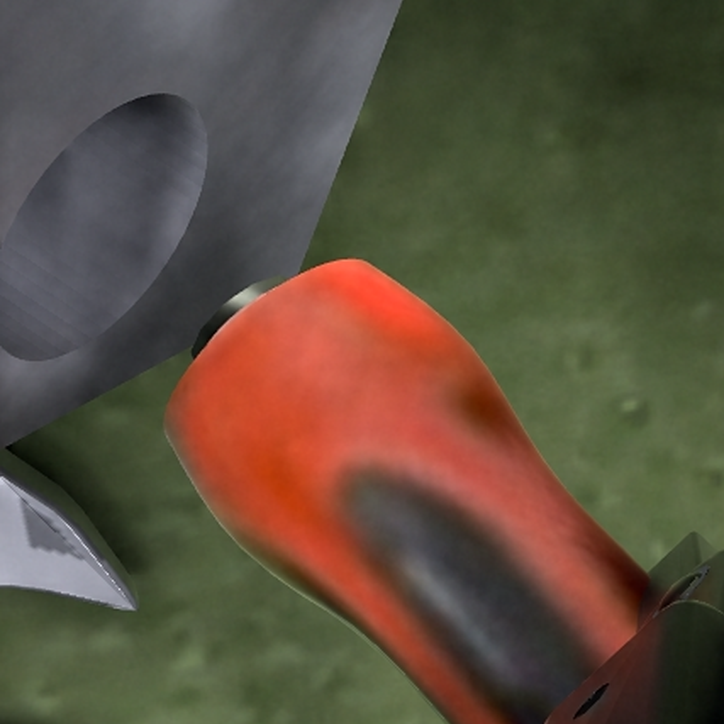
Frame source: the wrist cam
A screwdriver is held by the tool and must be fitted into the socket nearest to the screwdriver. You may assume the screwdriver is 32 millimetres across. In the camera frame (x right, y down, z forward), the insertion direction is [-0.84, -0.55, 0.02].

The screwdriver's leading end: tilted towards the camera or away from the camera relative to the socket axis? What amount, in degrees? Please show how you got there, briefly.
If it were straight, the screwdriver would be seen about 70° from end-on
It's seen about 67° from end-on
Its rear end leans 70 - 67 = 3° towards the camera, so its leading end points away from the camera
So: 3° away
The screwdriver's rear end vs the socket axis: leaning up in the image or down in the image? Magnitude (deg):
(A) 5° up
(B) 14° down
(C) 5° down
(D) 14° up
B
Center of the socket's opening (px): (106, 231)
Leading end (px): (244, 322)
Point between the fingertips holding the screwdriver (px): (629, 717)
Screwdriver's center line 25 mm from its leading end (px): (399, 490)
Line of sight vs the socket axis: 64°
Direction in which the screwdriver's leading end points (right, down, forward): [-0.68, -0.72, 0.09]
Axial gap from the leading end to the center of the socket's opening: 18.2 mm
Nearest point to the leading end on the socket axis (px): (245, 323)
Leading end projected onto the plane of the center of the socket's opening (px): (105, 230)
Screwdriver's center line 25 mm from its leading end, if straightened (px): (437, 449)
